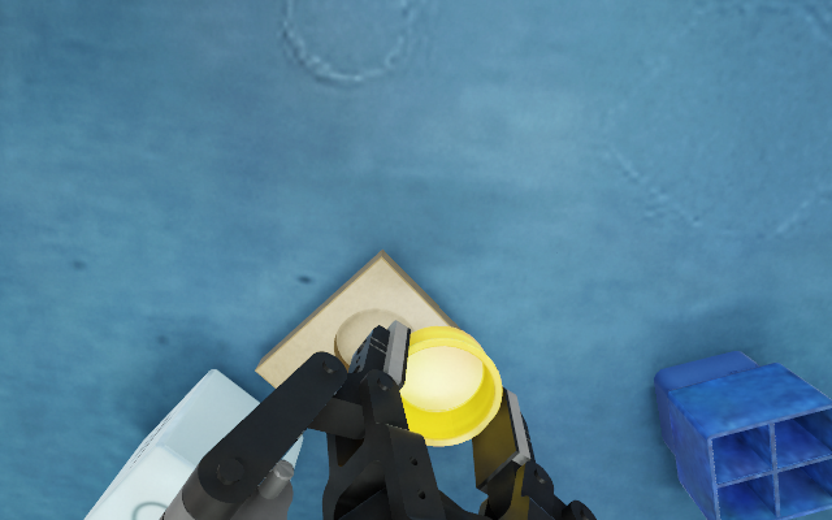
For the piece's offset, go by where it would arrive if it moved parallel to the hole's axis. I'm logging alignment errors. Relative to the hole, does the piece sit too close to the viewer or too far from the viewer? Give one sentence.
It sits too close to the viewer.

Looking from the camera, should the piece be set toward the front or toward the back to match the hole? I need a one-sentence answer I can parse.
It should be set toward the back.

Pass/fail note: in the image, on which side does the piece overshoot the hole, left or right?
Right

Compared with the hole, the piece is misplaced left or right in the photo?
Right

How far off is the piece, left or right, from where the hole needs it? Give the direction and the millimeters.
29.3 mm right
